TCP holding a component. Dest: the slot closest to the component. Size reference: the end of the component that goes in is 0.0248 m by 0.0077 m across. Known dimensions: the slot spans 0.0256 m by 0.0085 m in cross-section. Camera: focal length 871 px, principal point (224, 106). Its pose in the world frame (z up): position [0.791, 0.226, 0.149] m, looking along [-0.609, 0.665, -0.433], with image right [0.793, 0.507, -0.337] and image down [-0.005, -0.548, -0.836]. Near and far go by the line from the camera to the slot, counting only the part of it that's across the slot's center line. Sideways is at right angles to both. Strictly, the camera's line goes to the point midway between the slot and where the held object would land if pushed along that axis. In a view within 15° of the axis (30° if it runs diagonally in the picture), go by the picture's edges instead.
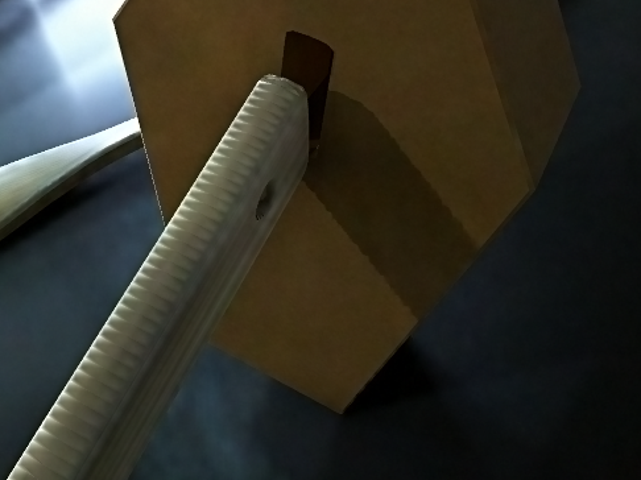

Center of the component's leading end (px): (292, 114)
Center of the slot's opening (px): (301, 98)
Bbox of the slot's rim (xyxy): [272, 27, 335, 162]
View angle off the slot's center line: 45°
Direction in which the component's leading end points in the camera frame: [0.50, -0.72, 0.48]
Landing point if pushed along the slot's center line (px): (299, 106)
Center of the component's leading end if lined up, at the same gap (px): (294, 106)
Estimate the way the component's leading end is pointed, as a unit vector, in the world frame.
[0.11, 0.97, 0.22]
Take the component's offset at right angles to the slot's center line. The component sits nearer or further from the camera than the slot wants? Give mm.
Further, 2 mm.
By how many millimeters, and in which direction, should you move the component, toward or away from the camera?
2 mm toward the camera
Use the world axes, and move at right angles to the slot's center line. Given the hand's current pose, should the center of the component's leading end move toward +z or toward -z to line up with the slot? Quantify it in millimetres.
+z, 2 mm
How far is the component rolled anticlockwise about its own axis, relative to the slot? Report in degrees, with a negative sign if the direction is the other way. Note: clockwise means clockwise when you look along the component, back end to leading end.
+1
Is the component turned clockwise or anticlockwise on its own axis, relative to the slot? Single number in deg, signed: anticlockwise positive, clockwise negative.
+1
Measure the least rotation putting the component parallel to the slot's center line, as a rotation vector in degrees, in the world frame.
[-13, 0, 6]
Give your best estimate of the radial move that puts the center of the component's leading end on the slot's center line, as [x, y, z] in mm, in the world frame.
[1.0, 0.0, 1.6]
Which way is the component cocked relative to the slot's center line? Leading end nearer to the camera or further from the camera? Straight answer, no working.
Nearer
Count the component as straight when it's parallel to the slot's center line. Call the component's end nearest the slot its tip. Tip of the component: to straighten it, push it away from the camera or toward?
Away
